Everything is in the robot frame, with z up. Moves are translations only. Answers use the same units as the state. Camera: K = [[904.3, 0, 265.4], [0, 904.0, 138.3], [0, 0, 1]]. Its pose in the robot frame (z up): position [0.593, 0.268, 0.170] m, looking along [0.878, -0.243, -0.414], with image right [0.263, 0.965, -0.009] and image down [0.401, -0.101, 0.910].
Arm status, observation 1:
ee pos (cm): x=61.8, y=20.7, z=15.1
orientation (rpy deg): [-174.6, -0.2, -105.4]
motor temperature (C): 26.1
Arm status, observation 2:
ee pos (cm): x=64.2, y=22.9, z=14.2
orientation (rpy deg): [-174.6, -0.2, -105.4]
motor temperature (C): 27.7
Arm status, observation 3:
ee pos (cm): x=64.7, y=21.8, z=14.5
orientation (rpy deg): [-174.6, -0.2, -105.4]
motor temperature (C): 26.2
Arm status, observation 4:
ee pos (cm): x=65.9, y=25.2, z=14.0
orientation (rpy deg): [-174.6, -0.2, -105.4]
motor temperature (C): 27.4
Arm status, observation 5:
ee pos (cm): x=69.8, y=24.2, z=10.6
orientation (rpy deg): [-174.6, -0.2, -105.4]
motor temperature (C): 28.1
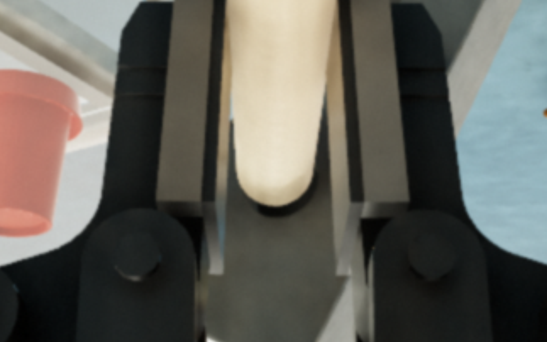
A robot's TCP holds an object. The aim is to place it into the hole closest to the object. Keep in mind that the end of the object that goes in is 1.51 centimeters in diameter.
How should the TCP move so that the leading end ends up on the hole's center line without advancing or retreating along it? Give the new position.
x=69.8, y=24.2, z=10.6
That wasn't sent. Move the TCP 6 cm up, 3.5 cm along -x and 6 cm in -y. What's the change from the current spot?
x=-3.5, y=-6.0, z=6.0
